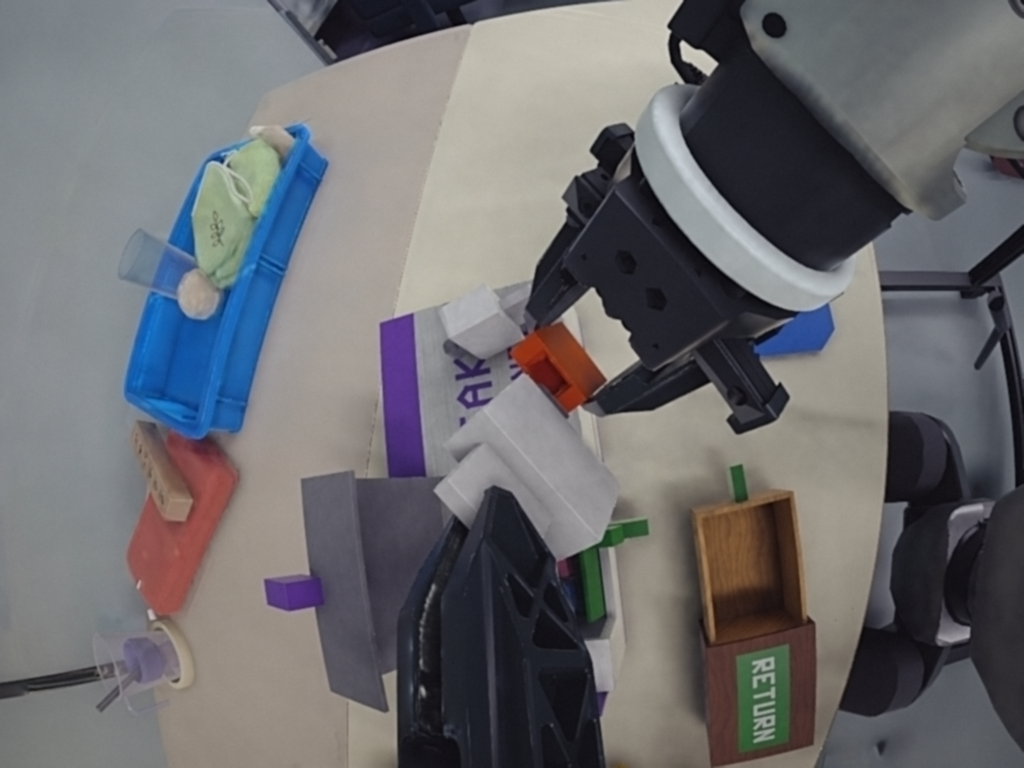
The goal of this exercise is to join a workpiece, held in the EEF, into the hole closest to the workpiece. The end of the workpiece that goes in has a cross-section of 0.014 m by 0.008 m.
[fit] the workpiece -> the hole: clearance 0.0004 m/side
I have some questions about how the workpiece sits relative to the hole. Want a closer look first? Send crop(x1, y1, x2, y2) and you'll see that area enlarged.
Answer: crop(430, 290, 670, 530)
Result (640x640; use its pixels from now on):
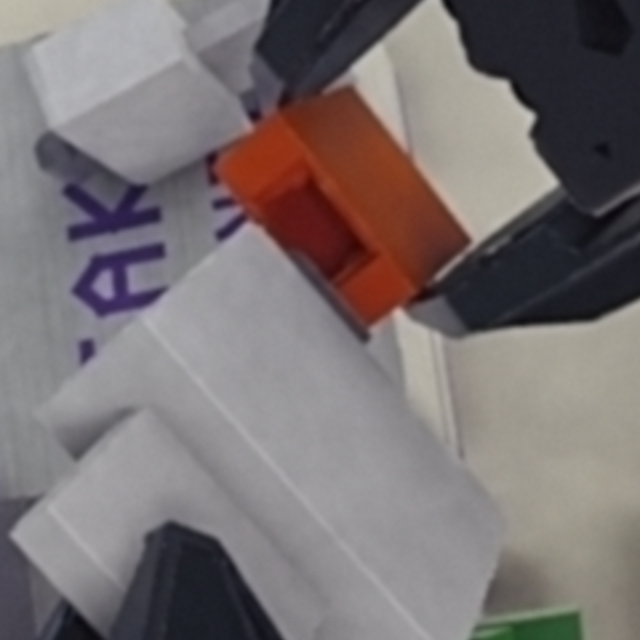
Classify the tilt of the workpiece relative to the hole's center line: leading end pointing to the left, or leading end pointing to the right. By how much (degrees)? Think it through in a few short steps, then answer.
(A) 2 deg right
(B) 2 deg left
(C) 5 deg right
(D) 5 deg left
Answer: Leading end at [319, 300]
50 mm back along its center line: [133, 525]
If it were straight, that would be at [86, 479]
The difference has a component of 45.0 px to the right
At about 10.06 px/mm, that's 45.0 / 10.06 = 4.5 mm
Its tail end leans asin(4.5 / 50) = 5° that way, so its leading end points to the left
Final answer: D
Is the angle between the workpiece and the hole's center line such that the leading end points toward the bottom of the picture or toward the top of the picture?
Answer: up
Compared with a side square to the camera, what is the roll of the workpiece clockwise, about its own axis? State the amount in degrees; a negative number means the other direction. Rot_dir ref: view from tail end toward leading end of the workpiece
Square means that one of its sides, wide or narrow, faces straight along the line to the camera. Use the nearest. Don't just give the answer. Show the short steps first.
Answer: Across its leading end, its midline runs from [285, 261] to [353, 339]
Square to the camera, that would run from [279, 267] to [359, 333]
So it's rolled about 11° clockwise
Final answer: 11
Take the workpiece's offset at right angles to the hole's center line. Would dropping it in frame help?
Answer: No
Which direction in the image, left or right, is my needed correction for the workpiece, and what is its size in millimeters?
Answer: Left, 10.7 mm
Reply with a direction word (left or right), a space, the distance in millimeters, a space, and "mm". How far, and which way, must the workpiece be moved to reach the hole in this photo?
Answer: left 10.7 mm
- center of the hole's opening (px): [312, 228]
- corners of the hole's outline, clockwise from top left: [252, 203], [301, 161], [373, 253], [322, 293]
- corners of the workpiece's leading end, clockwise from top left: [268, 276], [304, 246], [372, 325], [334, 352]
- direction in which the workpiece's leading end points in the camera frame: [0.39, -0.36, 0.85]
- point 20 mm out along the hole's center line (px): [247, 269]
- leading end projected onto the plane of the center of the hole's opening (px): [383, 251]
